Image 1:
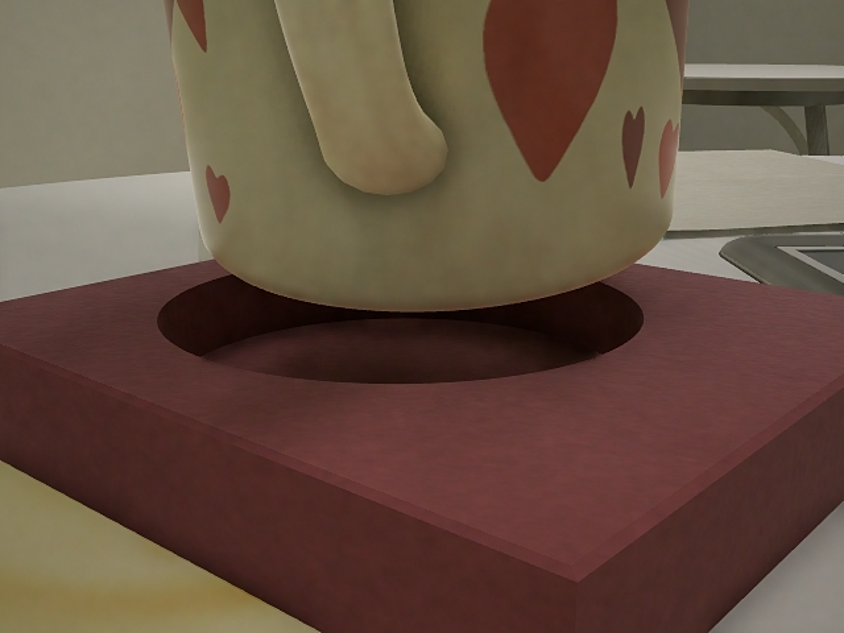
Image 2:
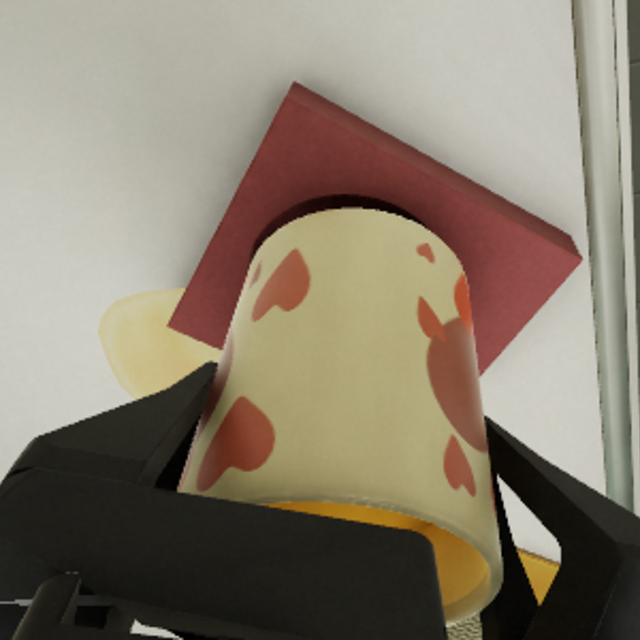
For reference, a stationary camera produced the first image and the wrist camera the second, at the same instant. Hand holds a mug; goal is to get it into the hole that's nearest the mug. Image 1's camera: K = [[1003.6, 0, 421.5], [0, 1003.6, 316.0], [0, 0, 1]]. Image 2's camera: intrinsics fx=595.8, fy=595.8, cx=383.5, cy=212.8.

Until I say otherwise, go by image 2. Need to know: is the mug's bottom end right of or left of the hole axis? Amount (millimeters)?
right, 3.7 mm
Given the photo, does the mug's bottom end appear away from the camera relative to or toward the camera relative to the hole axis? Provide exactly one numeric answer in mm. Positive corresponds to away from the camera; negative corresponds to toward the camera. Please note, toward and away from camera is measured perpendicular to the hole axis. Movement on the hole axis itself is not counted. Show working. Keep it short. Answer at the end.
Image 2: leading end at (358, 290), hole at (348, 286)
Image 1: leading end at (436, 221), hole at (401, 305)
Let g be the gap along the axis, d the offset away from image 2's camera, and s the offset to the right in image 2
s ≈ 3.7 mm
In image 2 it looks 0.8 mm out along the axis: 0.58 g + 0.82 d - 0.01 s = 0.8
In image 1 it looks 14.5 mm out along the axis: 0.97 g - 0.24 d - 0.08 s = 14.5
Solving: g = 13.2 mm, d = -8.3 mm
Final answer: -8.3
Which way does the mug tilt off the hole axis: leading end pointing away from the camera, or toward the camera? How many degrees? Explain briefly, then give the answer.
If it were straight, the mug would be seen about 35° from end-on
It's seen about 46° from end-on
Its rear end leans 46 - 35 = 11° away from the camera, so its leading end points toward the camera
Final answer: toward, 11°
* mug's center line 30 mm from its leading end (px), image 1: (428, 46)
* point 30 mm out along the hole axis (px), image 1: (400, 127)
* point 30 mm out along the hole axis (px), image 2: (342, 336)
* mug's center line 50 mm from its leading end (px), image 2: (346, 408)
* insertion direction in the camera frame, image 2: [0.02, -0.47, 0.88]
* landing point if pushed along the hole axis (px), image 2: (360, 270)
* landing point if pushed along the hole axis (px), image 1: (435, 295)
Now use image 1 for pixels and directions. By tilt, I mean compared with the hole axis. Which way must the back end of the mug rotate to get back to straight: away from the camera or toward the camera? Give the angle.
Away from the camera, 10°
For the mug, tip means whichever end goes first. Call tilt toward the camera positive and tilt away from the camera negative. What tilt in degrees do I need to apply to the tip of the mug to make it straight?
+10°
